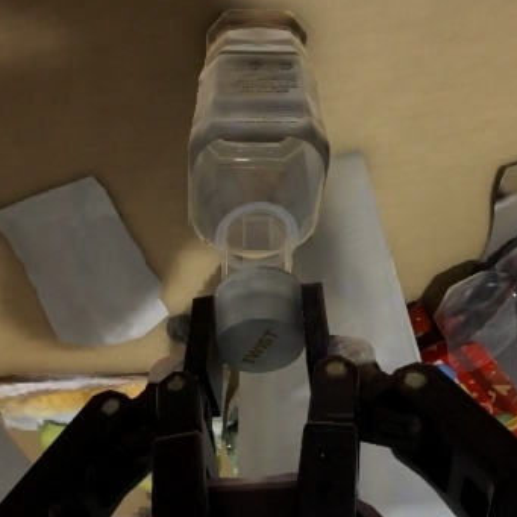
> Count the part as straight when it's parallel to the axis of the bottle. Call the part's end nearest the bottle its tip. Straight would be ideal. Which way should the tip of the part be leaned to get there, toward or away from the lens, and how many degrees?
Away from the lens, 5°
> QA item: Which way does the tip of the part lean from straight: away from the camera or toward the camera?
The tip leans 5° toward the camera.
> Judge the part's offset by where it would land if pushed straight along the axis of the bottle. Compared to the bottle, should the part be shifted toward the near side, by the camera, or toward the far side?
Toward the near side, 2 mm.
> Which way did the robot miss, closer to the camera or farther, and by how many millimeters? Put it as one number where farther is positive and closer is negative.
+2 mm
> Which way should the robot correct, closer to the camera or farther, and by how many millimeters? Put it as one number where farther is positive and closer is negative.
-2 mm
